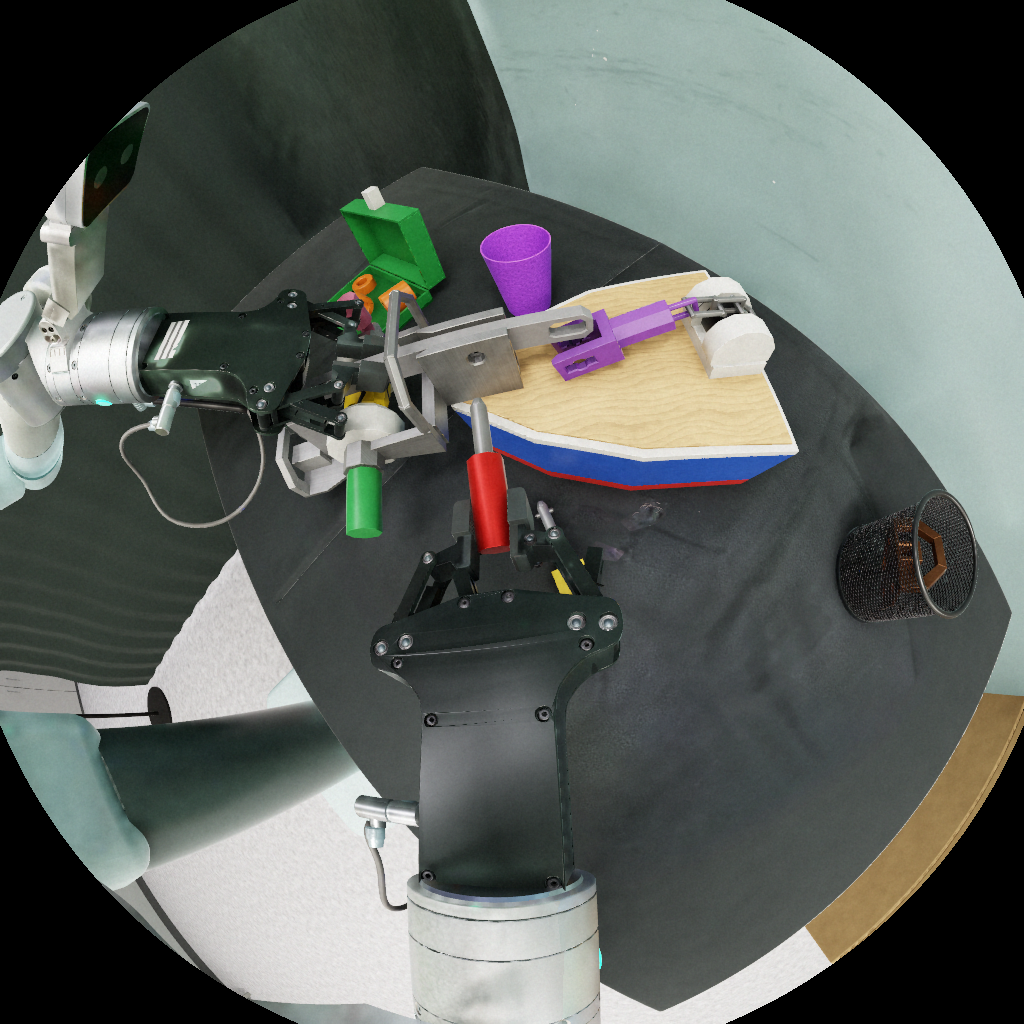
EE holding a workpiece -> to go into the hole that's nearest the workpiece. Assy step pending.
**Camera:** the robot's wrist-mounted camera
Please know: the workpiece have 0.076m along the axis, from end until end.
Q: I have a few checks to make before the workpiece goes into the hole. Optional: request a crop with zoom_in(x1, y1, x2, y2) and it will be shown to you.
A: zoom_in(400, 340, 540, 480)
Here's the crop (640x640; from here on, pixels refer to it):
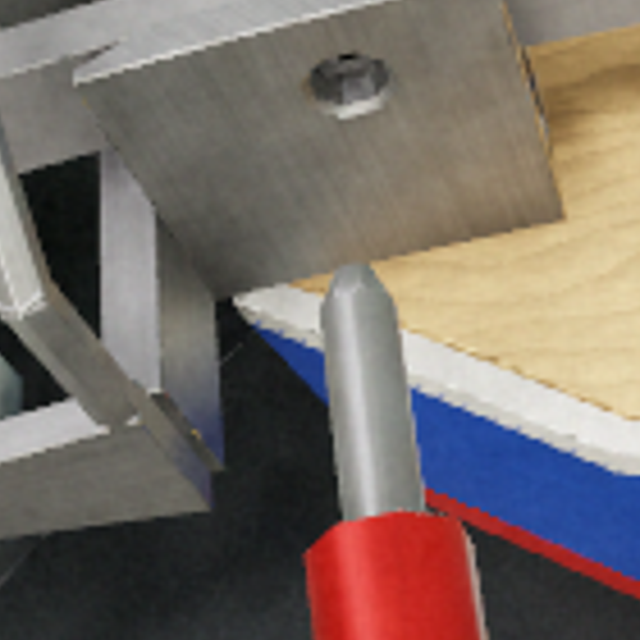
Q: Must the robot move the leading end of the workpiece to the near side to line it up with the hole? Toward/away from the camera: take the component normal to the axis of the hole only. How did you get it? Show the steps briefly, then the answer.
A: Leading end at [353, 271], hole at [350, 84]
Gap along the axis ≈ 28.9 mm
Pushed straight in, it lands at [334, 74]
Its miss has a component of 12.0 px to the near side
Scale that way ≈ 5.38 px/mm
Offset = 12.0 / 5.38 = 2.2 mm
=> No
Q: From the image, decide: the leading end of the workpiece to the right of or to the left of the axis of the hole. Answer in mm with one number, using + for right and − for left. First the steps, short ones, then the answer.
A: Leading end at [353, 271], hole at [350, 84]
Gap along the axis ≈ 28.9 mm
Pushed straight in, it lands at [334, 74]
Its miss has a component of 14.2 px left
Scale that way ≈ 8.5 px/mm
Offset = 14.2 / 8.5 = 1.7 mm
=> -1.7
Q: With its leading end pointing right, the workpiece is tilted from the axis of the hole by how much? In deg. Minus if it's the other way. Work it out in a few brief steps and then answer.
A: Leading end at [353, 271]
30 mm back along its center line: [385, 516]
If it were straight, that would be at [378, 515]
The difference has a component of 6.3 px right
At about 9.85 px/mm, that's 6.3 / 9.85 = 0.6 mm
Its tail end leans asin(0.6 / 30) = 1° that way, so its leading end points left
=> -1
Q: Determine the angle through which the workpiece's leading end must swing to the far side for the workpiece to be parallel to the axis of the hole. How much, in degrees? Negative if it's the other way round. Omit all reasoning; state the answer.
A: 1
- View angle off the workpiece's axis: 57 deg
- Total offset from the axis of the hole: 2.8 mm
